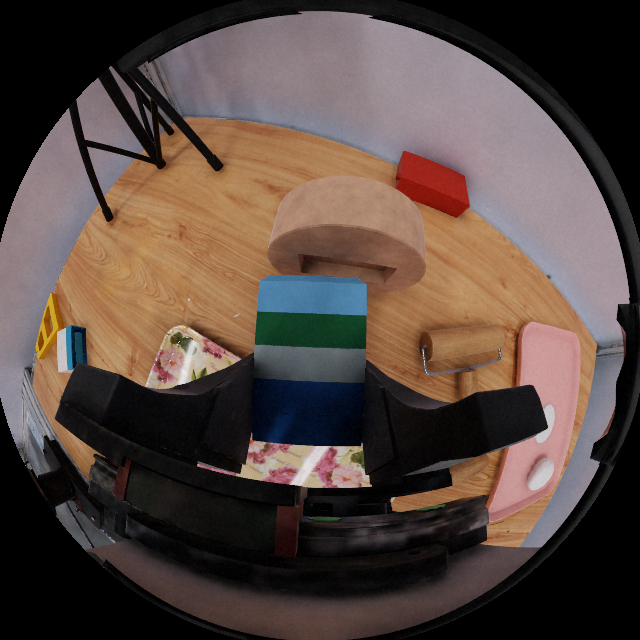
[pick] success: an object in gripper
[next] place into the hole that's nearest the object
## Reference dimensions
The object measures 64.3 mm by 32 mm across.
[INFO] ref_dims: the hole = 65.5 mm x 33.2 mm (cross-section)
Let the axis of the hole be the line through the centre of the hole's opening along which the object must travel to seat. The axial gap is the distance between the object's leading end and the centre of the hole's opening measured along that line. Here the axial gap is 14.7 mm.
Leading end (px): (313, 282)
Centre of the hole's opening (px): (345, 270)
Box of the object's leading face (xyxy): [264, 274, 362, 290]
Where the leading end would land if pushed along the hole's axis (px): (316, 262)
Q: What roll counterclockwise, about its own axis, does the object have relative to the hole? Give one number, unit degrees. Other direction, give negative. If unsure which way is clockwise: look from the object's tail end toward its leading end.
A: 0.6
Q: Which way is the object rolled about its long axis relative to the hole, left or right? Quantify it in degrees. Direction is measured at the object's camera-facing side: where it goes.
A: Left, 0.6 deg
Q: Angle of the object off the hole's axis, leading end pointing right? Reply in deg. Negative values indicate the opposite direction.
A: -5.4
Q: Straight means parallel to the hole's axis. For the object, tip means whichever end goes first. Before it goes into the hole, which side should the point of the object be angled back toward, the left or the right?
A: It should be angled back toward the right.
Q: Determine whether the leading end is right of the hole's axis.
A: No
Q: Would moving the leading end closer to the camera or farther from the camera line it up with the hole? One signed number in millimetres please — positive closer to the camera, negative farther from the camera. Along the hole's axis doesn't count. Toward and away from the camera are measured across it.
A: -6
